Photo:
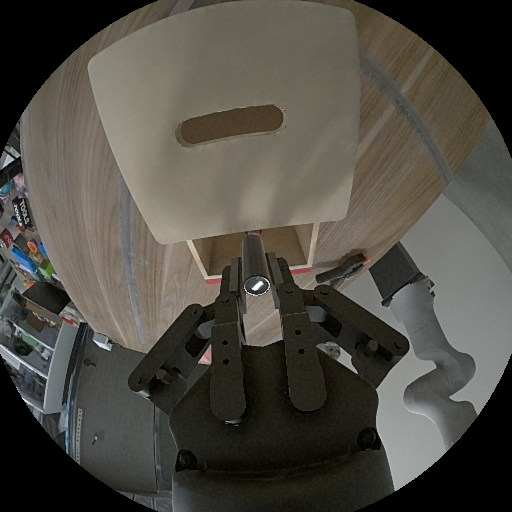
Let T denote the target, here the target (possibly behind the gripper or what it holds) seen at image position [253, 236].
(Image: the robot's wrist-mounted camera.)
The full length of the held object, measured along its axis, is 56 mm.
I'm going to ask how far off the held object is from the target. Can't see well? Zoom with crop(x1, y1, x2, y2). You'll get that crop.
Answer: crop(200, 190, 300, 290)
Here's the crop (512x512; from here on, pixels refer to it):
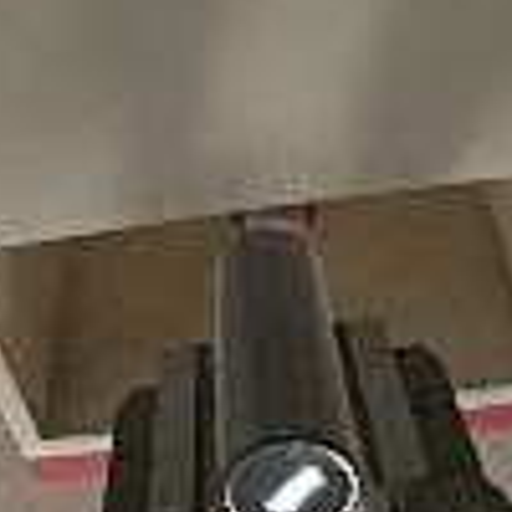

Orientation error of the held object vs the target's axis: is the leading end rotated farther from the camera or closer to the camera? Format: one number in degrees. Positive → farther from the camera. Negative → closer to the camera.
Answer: +14

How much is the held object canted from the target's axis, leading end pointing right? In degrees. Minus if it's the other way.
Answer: -1

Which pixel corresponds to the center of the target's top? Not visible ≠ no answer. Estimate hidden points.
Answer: (276, 236)

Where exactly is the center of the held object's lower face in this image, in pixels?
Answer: (267, 274)

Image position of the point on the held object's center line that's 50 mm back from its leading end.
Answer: (288, 461)

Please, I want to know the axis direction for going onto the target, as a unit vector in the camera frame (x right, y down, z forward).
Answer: [-0.07, -0.72, 0.69]

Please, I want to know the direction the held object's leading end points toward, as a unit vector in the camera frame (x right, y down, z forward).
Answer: [-0.07, -0.54, 0.84]

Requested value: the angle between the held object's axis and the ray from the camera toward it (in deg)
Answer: 29°

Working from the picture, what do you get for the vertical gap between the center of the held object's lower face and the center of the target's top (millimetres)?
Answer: 12.6 mm

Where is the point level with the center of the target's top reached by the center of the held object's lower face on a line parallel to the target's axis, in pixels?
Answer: (264, 227)
